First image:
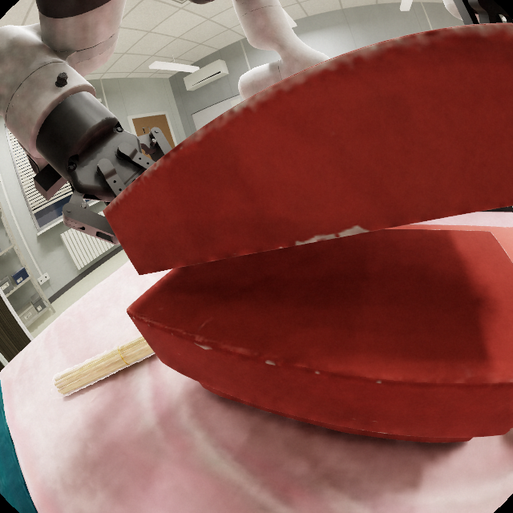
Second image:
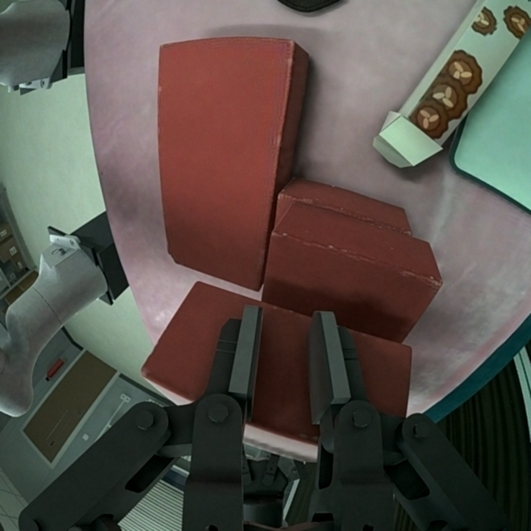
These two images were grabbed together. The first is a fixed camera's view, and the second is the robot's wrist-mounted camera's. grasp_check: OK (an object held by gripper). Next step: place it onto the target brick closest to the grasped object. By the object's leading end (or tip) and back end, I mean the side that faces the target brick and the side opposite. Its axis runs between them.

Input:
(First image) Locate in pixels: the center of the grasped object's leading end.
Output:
[318, 200]

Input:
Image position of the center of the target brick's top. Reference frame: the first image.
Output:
[318, 273]

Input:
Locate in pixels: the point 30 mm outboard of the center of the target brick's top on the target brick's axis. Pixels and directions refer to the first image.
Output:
[310, 223]

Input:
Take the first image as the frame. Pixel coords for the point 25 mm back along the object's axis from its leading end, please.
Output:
[302, 159]

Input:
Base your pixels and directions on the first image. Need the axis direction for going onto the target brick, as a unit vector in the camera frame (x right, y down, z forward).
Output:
[0.26, 0.86, 0.44]

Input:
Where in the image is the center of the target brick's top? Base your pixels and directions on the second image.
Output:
[315, 361]

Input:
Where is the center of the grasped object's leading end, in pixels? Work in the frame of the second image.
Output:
[282, 385]

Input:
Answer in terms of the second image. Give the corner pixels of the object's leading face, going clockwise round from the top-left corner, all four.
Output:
[194, 277], [419, 343], [316, 422], [232, 395]

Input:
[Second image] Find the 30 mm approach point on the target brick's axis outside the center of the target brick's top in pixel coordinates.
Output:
[307, 388]

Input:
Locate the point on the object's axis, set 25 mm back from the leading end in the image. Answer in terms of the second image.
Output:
[273, 412]

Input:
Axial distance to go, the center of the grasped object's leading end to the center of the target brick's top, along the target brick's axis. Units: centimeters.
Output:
3.49 cm

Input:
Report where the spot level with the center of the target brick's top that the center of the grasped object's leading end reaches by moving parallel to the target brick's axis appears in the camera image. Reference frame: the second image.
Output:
[293, 354]

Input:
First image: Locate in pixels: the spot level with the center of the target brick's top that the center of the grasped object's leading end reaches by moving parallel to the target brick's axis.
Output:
[327, 254]

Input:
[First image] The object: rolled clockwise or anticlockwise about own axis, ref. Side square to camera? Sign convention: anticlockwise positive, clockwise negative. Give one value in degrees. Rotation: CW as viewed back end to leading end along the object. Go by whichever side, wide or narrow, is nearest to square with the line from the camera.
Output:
-19

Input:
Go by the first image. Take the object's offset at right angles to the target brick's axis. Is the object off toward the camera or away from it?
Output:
away

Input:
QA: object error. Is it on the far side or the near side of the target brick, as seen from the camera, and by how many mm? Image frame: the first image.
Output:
Far side, 19.9 mm

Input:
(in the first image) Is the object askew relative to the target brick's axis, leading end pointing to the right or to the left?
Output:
right

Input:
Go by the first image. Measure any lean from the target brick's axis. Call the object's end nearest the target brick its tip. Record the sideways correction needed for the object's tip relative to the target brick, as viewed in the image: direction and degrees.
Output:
Left, 10°

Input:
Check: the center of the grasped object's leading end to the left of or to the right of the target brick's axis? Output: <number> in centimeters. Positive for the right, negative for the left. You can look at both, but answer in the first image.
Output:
0.68

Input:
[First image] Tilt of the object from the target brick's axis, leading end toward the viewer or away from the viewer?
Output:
toward

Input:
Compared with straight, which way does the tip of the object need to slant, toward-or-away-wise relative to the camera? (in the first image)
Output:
Away from the camera

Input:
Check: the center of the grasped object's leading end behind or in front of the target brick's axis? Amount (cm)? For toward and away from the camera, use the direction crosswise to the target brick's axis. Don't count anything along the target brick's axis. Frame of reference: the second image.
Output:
in front, 0.12 cm

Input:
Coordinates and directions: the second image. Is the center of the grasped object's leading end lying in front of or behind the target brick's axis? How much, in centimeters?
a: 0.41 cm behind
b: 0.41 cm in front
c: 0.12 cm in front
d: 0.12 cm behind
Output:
c
